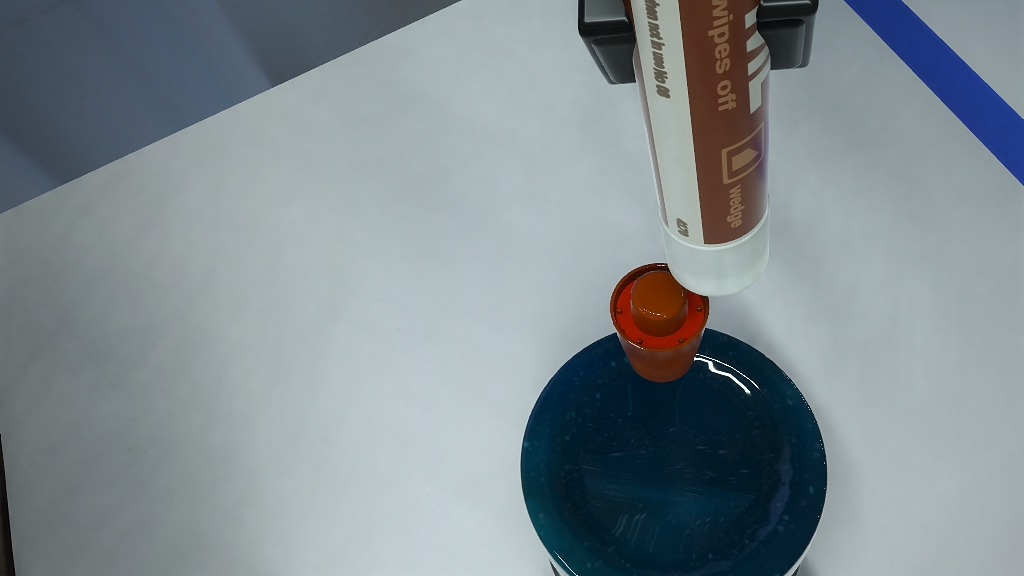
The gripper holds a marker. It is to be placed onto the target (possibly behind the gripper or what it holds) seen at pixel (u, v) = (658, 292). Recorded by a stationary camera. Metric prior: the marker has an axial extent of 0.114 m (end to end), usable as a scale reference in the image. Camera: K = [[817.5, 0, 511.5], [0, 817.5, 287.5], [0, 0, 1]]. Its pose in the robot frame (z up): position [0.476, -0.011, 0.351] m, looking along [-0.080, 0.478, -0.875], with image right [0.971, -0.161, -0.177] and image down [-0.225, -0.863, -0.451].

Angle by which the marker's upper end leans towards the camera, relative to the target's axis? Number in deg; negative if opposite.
-2
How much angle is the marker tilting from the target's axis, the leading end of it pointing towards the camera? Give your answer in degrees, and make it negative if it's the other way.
2
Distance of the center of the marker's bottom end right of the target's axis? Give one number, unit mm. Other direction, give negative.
10.4
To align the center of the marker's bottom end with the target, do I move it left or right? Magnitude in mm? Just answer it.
left, 10.4 mm
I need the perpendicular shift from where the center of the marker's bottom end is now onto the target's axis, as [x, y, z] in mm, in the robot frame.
[-11.8, -3.3, 0.0]
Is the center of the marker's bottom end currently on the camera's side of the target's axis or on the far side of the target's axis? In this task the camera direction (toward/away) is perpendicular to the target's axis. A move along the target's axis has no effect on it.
far side
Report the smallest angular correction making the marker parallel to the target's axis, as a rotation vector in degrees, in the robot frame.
[4, 4, 0]
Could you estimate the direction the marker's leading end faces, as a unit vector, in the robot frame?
[0.07, -0.06, -1.00]
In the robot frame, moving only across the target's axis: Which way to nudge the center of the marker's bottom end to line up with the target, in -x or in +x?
-x
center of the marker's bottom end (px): (717, 254)
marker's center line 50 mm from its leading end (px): (700, 56)
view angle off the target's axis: 27°
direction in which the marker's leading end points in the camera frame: [0.25, 0.49, 0.84]
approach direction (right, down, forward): [0.18, 0.45, 0.87]
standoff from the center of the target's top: 3.4 mm
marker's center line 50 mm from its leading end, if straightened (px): (733, 66)
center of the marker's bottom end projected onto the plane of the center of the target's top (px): (716, 263)
